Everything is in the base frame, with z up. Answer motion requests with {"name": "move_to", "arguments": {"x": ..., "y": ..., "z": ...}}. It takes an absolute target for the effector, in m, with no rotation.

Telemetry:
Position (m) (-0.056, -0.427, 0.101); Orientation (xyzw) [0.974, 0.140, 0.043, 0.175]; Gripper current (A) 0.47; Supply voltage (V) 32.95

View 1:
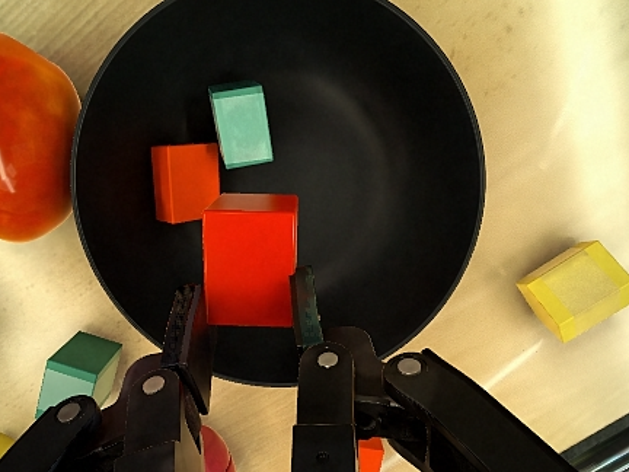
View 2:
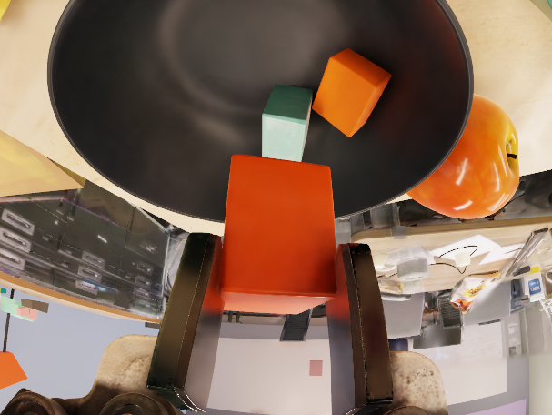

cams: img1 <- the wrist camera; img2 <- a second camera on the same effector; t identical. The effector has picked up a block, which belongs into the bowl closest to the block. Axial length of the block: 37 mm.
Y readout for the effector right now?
-0.427 m

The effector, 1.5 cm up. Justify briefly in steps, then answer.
Now at (-0.056, -0.427, 0.101)
Move by (0.000, 0.000, 0.015)
x: -0.056 + 0.000 = -0.056
y: -0.427 + 0.000 = -0.427
z: 0.101 + 0.015 = 0.116
Final answer: {"name": "move_to", "arguments": {"x": -0.056, "y": -0.427, "z": 0.116}}
